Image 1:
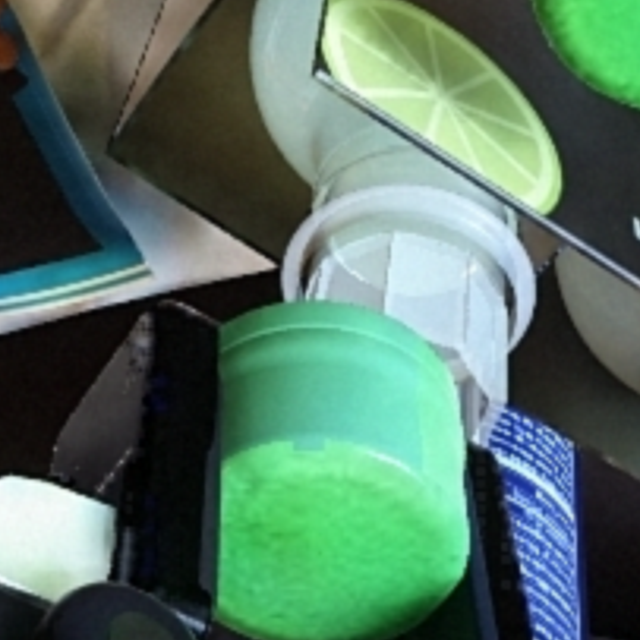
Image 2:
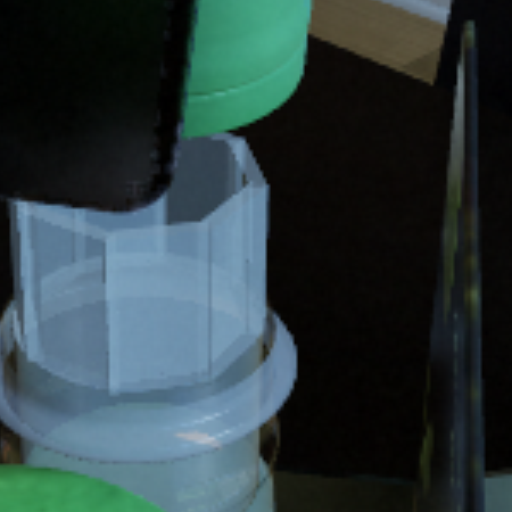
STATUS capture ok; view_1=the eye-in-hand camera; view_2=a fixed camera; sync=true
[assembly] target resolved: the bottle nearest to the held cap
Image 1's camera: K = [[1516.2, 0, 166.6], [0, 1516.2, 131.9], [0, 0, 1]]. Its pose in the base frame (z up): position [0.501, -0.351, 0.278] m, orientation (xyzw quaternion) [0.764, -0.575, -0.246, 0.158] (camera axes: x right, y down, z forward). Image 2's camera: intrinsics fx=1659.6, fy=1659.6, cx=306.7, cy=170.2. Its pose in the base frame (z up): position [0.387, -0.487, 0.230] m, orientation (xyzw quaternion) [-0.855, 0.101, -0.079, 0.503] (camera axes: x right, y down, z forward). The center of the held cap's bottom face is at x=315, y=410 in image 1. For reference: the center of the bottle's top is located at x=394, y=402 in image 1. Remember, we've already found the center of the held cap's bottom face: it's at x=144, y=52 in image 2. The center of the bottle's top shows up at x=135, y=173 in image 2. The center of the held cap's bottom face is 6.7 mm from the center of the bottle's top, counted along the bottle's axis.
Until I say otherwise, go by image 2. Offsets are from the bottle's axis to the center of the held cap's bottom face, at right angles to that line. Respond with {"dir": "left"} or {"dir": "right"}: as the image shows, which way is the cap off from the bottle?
{"dir": "right"}
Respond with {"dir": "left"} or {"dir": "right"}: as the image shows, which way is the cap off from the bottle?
{"dir": "right"}
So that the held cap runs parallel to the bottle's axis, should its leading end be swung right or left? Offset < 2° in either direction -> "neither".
Right
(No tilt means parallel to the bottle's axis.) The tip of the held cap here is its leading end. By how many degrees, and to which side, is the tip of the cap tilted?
3° to the left
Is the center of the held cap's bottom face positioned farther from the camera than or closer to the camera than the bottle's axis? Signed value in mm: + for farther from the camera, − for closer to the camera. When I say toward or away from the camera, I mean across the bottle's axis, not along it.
7.9
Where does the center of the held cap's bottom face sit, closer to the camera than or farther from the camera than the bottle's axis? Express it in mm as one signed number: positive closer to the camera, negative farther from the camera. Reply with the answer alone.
-7.9
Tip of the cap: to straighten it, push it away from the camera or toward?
Toward
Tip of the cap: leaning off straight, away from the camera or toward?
Away
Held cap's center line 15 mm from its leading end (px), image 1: x=315, y=533
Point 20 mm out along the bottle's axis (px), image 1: x=377, y=560
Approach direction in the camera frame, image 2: [-0.03, 0.88, 0.48]
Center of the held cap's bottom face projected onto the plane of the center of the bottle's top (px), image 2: x=146, y=126
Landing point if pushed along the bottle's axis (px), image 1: x=323, y=362
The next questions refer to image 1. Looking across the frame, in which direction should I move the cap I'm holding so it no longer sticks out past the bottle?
To the right.
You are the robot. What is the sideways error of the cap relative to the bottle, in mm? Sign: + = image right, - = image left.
-7.1 mm
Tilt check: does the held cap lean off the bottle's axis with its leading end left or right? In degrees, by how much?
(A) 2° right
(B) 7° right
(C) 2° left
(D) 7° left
D
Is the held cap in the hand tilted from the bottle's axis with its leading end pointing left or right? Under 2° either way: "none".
Left
